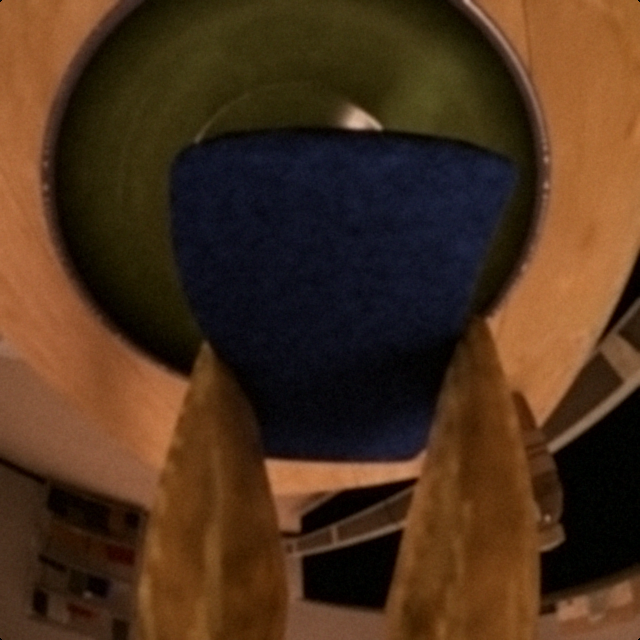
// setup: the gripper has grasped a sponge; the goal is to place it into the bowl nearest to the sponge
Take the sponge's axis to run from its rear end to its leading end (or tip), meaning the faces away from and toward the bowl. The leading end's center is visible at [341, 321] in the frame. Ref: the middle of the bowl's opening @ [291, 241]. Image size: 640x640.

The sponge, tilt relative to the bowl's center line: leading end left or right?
Right
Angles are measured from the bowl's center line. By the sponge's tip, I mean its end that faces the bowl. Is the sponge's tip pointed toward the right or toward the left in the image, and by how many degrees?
Toward the right, 5°
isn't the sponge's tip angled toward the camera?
no
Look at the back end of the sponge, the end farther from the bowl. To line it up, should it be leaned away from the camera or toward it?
Away
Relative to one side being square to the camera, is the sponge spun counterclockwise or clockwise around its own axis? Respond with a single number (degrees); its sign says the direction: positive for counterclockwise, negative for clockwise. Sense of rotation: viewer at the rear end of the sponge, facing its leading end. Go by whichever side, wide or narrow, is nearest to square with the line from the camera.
1
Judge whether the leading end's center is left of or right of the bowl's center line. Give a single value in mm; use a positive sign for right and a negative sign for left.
14.8
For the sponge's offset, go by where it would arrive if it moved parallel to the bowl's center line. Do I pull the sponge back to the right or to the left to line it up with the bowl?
left
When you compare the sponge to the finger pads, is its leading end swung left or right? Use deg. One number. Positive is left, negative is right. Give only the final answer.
3
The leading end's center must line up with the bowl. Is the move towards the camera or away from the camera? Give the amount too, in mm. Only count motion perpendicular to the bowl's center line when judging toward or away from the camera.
Towards, 15.0 mm
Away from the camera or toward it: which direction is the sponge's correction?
Toward the camera.
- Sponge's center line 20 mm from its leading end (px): [341, 369]
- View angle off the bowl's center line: 29°
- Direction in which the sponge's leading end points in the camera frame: [0.04, -0.63, 0.77]
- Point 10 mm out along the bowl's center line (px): [290, 256]
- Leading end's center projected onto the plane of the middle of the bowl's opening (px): [334, 274]
